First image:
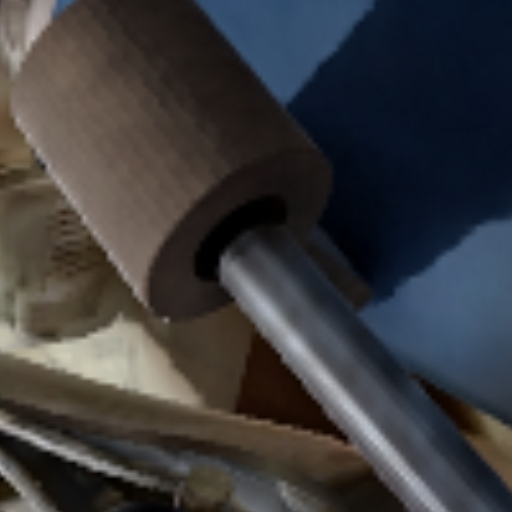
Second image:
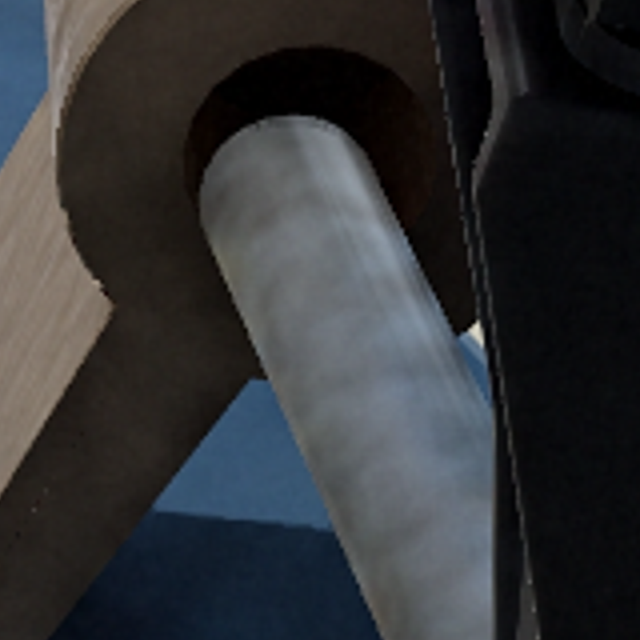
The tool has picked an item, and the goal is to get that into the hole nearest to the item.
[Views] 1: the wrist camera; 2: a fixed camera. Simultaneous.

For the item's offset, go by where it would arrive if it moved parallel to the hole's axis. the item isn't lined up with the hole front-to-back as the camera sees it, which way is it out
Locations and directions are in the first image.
back, away from the camera
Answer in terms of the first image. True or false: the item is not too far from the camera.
False
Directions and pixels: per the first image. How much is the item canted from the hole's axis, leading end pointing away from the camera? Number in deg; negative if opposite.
8.6
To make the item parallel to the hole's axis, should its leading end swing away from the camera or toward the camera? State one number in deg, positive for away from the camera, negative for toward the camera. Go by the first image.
-8.6
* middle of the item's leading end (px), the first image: [249, 251]
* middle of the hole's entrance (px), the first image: [240, 238]
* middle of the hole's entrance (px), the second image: [310, 160]
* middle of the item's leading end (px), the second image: [285, 194]
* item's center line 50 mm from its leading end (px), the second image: [398, 438]
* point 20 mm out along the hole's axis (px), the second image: [323, 280]
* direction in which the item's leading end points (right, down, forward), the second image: [-0.13, -0.35, 0.93]
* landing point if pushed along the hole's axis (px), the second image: [284, 184]
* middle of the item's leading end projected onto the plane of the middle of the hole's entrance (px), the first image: [244, 244]
